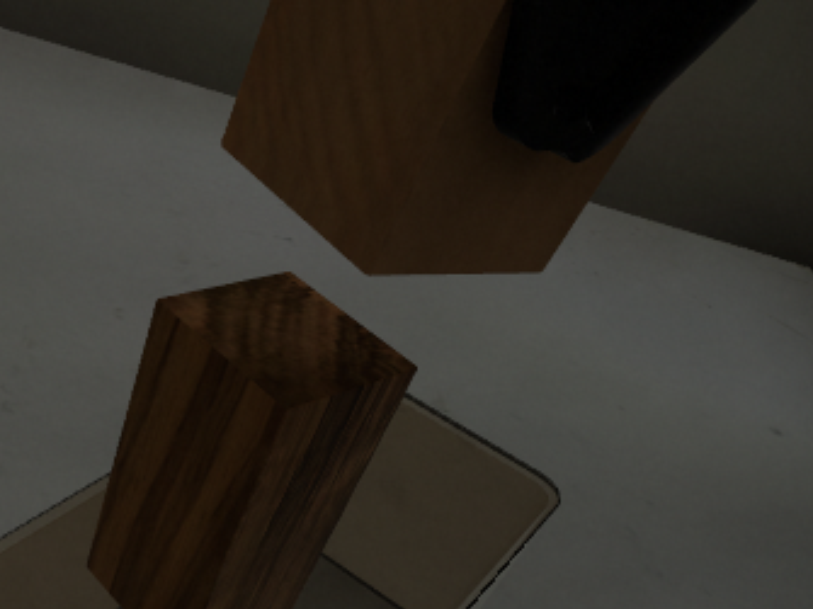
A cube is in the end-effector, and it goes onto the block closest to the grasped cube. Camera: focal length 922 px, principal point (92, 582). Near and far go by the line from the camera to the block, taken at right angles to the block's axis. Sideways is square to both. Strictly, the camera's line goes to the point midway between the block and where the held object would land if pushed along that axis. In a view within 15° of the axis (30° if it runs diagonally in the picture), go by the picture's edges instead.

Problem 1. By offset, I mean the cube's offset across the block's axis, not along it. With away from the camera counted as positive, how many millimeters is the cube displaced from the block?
-13 mm
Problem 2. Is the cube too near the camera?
Yes
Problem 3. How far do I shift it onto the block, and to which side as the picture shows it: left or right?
5 mm to the left
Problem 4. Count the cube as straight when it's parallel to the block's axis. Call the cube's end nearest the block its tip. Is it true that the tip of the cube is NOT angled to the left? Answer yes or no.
no
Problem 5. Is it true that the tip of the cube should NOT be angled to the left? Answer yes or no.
yes
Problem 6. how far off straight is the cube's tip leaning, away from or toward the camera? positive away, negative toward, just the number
-2.1°
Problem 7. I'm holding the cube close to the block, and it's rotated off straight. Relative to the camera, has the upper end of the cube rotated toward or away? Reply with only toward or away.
away
